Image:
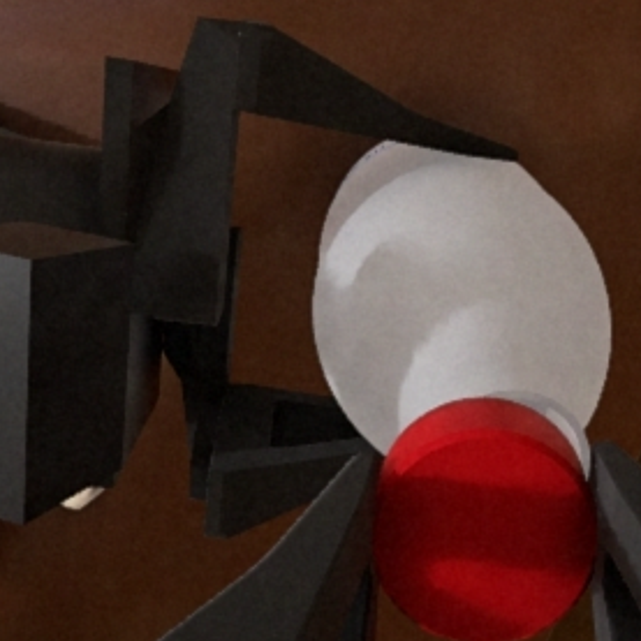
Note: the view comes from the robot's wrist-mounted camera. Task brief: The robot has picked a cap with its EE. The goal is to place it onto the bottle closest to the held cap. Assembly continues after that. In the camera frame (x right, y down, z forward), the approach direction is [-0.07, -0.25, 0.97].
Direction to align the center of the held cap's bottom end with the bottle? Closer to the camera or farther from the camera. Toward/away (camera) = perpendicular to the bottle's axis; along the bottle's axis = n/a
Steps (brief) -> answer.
Leading end at (481, 496), bottle at (510, 467)
Gap along the axis ≈ 2.2 mm
Pushed straight on, it lands at (480, 490)
Its miss has a component of 14.3 px farther from the camera
Scale that way ≈ 6.04 px/mm
Offset = 14.3 / 6.04 = 2.4 mm
=> closer
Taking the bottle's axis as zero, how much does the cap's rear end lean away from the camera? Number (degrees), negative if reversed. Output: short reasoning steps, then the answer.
If it were straight, the cap would be seen about 27° from end-on
It's seen about 23° from end-on
Its rear end leans 27 - 23 = 4° closer to the camera, so its leading end points farther from the camera
=> -4
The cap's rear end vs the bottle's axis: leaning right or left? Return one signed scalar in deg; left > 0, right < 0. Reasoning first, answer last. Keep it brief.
Leading end at (481, 496)
10 mm back along its center line: (483, 525)
If it were straight, that would be at (489, 530)
The difference has a component of 4.3 px left
At about 7.29 px/mm, that's 4.3 / 7.29 = 0.6 mm
Its rear end leans asin(0.6 / 10) = 3° that way, so its leading end points right
=> +3
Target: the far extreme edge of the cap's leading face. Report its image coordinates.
(508, 589)
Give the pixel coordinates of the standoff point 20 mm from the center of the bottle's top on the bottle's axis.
(532, 533)
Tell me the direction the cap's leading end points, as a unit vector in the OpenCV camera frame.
[0.01, -0.18, 0.98]
